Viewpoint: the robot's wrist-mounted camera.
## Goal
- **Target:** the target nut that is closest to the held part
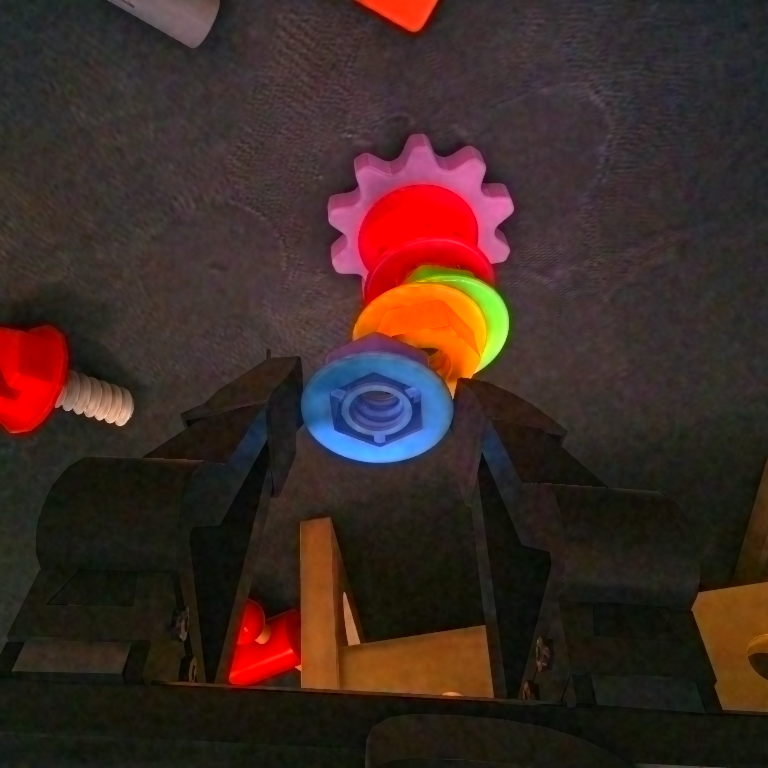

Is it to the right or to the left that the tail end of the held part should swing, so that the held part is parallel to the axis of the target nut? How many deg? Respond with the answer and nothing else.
Right, 6.8°
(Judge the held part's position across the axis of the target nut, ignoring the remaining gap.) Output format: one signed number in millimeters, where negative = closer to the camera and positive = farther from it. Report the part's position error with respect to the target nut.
-1.8
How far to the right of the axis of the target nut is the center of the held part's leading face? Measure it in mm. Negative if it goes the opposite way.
-11.4
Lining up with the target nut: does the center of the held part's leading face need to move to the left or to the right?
Right
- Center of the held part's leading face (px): [378, 375]
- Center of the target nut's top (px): [426, 369]
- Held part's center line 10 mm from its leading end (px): [377, 404]
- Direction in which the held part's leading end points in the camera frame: [0.03, -0.67, 0.74]
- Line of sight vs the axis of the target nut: 40.8°
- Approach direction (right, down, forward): [-0.09, -0.65, 0.75]
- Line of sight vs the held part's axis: 41.7°
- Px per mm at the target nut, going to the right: 4.2
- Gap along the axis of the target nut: 1.5 mm
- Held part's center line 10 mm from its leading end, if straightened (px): [382, 403]
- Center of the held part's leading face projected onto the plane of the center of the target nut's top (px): [378, 371]
